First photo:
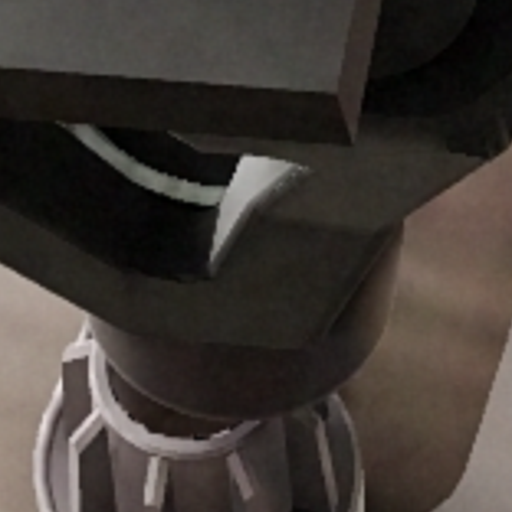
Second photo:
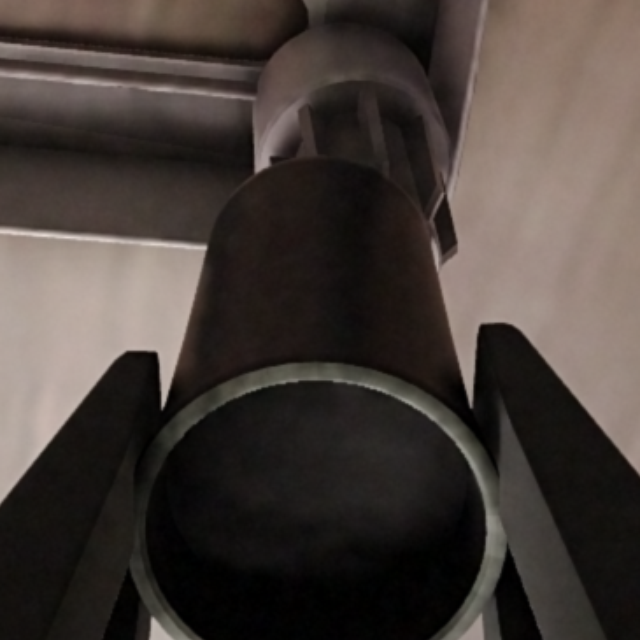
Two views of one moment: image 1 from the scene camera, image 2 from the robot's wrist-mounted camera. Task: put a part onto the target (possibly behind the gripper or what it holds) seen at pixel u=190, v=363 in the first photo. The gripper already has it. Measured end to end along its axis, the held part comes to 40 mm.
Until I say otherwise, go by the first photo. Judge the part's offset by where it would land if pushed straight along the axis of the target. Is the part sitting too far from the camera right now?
Yes

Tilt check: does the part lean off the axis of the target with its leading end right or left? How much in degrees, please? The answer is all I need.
left, 1°

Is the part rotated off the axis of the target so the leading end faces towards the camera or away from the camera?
towards

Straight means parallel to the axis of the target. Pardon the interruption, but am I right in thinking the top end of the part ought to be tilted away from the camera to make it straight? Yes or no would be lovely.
No
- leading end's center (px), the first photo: (238, 289)
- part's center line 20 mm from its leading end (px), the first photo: (238, 161)
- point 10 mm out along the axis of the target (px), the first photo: (186, 311)
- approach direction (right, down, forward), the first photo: [-0.03, 0.33, 0.94]
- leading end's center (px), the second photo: (319, 251)
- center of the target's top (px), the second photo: (373, 264)
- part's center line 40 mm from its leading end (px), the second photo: (316, 535)
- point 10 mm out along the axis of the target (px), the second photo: (384, 319)
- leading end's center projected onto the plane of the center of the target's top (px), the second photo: (318, 244)
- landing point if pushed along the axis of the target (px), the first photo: (238, 297)
